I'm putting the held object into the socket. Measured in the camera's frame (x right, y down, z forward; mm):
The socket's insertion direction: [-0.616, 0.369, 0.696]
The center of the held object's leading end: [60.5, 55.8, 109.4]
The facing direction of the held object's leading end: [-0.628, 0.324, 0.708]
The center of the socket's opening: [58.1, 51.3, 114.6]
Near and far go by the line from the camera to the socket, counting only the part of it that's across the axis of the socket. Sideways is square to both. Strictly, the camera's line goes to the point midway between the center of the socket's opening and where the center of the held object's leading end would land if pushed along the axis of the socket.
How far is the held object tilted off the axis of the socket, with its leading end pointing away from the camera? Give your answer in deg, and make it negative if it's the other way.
-1

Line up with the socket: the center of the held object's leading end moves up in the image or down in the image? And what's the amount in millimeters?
up, 6.4 mm

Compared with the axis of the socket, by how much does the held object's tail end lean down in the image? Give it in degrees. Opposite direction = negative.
3
